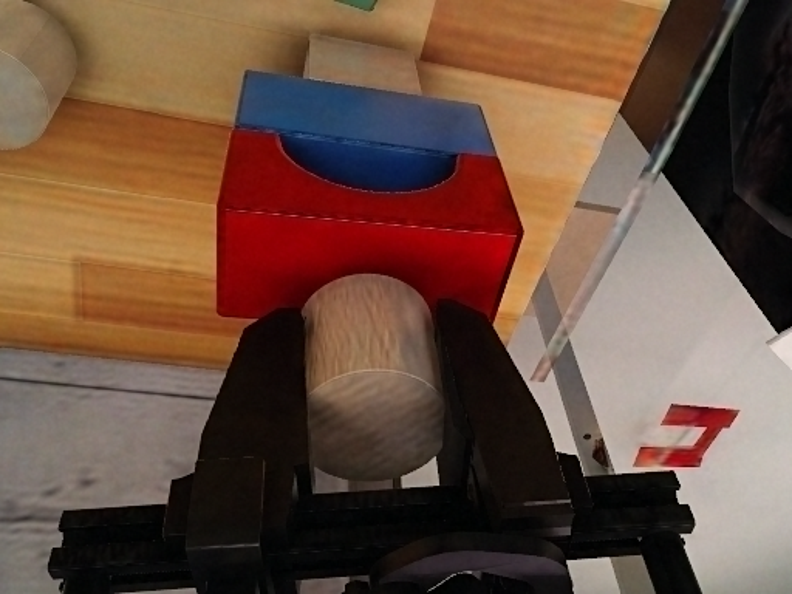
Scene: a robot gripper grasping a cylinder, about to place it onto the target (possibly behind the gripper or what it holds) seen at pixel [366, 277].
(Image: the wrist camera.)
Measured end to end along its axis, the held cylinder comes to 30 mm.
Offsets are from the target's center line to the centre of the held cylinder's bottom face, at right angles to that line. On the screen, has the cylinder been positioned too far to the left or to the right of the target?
It has been positioned too far to the left.

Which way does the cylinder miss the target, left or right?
left

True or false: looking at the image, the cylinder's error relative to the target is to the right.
False

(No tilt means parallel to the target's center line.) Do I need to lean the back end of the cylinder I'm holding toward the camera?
No.

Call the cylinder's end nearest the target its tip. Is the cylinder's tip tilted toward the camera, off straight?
No.

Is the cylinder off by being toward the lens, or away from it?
Away from the lens, 10 mm.

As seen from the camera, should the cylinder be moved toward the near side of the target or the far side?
near
